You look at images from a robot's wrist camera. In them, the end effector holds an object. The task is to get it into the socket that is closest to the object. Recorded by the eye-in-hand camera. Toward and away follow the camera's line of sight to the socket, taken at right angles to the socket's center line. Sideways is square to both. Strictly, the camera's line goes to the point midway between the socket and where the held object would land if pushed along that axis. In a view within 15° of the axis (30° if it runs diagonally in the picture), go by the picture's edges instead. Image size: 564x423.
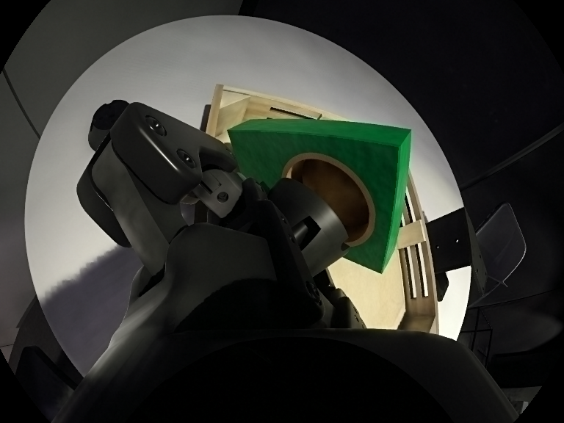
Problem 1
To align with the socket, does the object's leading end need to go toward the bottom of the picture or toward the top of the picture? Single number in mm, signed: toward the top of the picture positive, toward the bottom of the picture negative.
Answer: 0.3
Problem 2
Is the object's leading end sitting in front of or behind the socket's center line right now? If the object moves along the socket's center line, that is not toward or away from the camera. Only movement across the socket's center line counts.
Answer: Behind
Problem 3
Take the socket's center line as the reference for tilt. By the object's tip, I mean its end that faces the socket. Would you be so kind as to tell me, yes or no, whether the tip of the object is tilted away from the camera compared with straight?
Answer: No
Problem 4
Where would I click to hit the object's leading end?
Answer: [310, 218]
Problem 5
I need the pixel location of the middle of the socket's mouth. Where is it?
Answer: [323, 204]
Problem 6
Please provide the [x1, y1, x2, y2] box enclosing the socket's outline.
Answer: [285, 159, 368, 242]
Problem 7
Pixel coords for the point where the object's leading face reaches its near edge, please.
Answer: [325, 202]
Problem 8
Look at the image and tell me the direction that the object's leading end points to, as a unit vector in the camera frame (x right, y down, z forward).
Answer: [0.72, -0.63, 0.29]
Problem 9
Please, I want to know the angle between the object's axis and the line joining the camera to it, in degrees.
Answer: 69°
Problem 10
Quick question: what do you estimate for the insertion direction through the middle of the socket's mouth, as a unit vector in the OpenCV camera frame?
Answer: [0.65, -0.56, 0.51]
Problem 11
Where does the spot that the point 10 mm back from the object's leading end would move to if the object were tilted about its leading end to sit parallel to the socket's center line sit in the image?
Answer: [300, 228]
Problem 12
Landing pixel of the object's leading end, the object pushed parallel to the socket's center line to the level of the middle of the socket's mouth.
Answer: [320, 208]
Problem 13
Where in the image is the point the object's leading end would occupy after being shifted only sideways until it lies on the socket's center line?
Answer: [313, 215]
